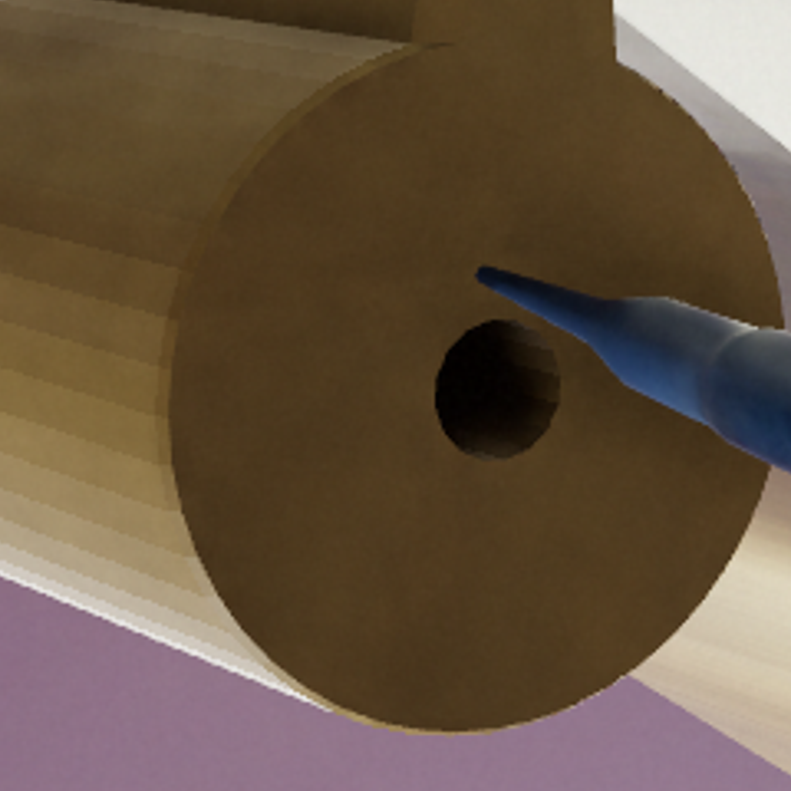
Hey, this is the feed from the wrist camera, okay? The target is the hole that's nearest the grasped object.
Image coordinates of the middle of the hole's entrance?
(498, 390)
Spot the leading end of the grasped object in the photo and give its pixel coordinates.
(484, 274)
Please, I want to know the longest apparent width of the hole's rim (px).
143 px
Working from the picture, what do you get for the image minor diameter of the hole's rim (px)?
122 px
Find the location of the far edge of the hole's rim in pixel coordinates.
(558, 404)
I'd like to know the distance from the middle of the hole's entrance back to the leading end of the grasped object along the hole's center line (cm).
0.2 cm
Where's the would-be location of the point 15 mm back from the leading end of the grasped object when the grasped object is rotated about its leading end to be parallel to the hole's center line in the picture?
(647, 311)
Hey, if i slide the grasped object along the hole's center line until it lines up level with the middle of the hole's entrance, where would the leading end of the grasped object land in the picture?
(465, 270)
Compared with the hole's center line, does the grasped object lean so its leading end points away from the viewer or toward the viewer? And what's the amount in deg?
Away, 1.7°
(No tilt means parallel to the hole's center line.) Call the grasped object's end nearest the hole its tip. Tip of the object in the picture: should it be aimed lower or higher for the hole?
lower
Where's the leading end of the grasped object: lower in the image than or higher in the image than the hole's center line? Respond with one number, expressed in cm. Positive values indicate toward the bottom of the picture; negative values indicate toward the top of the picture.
-0.6
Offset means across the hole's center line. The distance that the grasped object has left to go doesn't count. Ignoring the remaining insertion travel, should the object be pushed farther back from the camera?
Yes.
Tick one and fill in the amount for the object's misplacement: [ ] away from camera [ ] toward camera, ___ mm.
Toward camera, 4 mm
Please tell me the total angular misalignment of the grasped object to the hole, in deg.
5.4°
